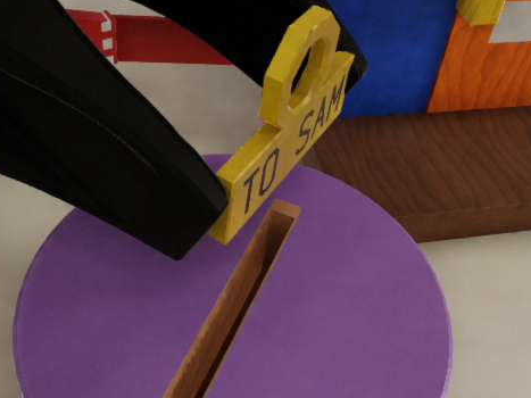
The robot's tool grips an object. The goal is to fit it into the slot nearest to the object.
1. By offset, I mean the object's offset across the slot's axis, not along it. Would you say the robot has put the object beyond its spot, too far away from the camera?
Yes
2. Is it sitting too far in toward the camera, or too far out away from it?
Too far out away from it
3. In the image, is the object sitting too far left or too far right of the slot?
Right
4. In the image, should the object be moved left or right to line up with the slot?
Left
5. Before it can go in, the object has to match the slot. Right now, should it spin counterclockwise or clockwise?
counterclockwise
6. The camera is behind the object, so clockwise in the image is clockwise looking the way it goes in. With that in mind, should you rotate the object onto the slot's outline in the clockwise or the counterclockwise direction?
Rotate it in the counterclockwise direction.
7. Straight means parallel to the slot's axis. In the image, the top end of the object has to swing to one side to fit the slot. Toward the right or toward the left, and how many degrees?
Toward the left, 2°
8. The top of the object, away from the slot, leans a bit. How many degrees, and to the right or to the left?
2° to the right
